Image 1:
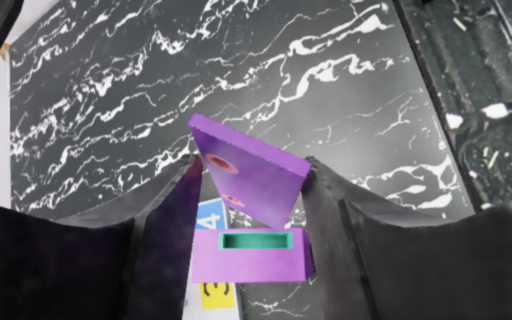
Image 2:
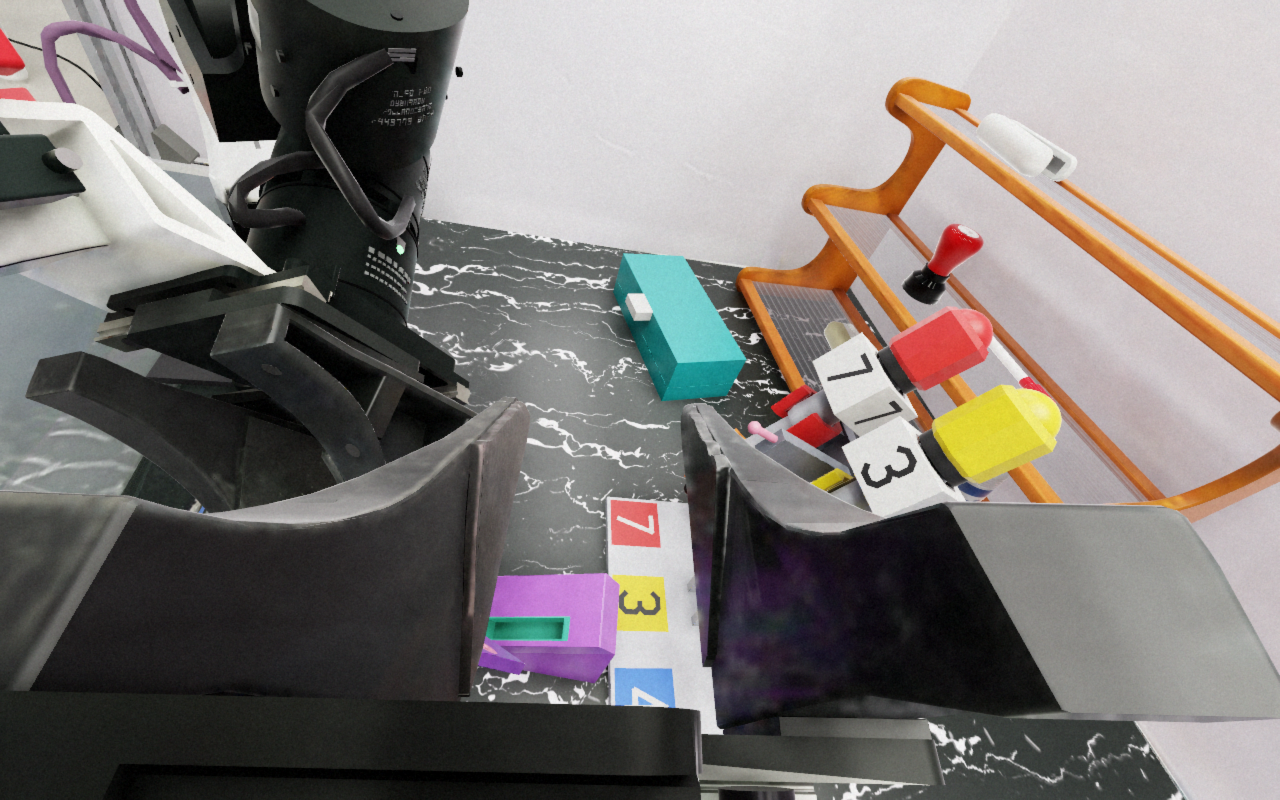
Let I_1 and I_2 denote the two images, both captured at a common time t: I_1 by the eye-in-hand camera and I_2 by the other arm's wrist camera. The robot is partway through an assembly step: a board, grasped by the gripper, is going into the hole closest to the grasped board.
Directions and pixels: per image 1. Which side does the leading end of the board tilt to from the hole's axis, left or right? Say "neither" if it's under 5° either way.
neither

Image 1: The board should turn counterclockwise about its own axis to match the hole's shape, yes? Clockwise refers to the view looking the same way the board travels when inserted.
yes

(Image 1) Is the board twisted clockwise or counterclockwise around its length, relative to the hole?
clockwise

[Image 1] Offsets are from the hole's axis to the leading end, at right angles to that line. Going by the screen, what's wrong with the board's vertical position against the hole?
It's high

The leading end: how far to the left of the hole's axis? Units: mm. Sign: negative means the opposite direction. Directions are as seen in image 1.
0.8

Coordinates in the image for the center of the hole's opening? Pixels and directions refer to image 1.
[255, 240]

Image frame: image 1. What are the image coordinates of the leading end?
[254, 214]

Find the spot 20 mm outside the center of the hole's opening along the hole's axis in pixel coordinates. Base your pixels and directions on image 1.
[255, 237]

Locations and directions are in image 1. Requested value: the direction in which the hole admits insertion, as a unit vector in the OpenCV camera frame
[0.01, 0.35, 0.94]

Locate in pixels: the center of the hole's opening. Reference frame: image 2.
[522, 628]

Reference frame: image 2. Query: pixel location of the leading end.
[490, 646]

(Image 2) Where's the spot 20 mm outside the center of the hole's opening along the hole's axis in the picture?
[507, 622]

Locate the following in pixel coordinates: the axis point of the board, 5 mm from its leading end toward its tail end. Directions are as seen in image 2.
[485, 645]

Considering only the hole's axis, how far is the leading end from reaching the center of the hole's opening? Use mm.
35.0 mm

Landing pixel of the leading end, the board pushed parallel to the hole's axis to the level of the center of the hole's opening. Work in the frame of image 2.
[519, 655]

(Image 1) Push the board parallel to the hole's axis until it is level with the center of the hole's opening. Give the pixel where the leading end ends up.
[254, 222]

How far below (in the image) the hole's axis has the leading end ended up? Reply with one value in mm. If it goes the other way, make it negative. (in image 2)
14.3

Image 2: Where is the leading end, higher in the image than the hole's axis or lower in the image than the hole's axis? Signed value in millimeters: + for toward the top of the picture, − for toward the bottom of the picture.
-14.3
